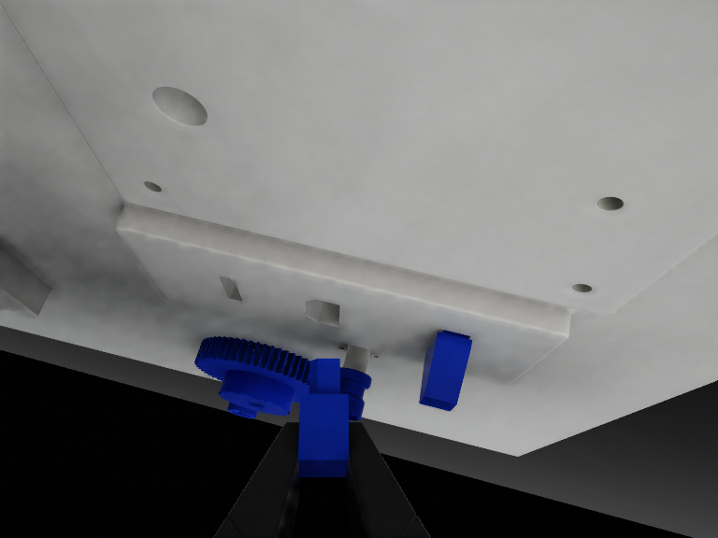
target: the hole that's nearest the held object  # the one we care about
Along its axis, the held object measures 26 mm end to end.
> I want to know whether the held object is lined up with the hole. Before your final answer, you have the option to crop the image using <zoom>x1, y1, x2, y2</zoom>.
<zoom>190, 250, 460, 520</zoom>
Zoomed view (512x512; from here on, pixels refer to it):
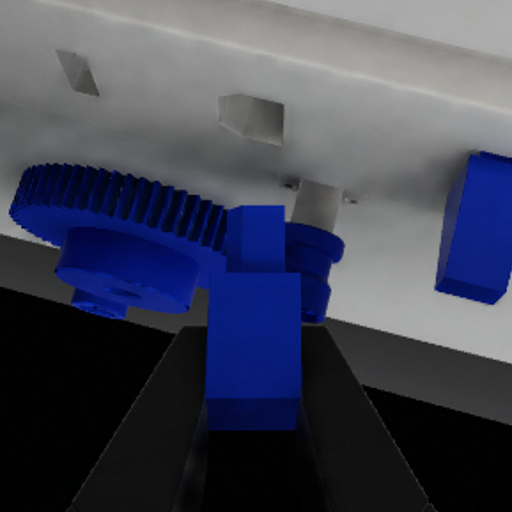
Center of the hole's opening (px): (250, 119)
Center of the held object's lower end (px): (255, 226)
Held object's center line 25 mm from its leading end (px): (252, 405)
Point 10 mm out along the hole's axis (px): (232, 180)
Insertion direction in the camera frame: [0.23, -0.88, 0.41]
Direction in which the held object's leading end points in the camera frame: [-0.02, -0.86, 0.51]
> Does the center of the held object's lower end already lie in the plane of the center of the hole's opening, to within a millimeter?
No
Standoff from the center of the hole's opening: 15.9 mm
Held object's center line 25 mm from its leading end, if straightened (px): (207, 402)
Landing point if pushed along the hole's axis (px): (282, 125)
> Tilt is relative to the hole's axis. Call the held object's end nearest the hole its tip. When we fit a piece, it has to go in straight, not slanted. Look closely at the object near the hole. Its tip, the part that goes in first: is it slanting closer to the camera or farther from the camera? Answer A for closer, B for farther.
B
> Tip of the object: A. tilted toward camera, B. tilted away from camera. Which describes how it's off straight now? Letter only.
B
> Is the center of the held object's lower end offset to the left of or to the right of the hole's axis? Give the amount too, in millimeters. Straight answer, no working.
Right, 5.0 mm
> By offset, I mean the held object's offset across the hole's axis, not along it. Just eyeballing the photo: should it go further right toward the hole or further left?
It should go further left.
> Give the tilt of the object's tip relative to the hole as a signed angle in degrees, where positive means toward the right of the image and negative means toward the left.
-13°
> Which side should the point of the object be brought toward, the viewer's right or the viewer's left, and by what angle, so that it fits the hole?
The viewer's right, 13°
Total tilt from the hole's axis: 15 deg
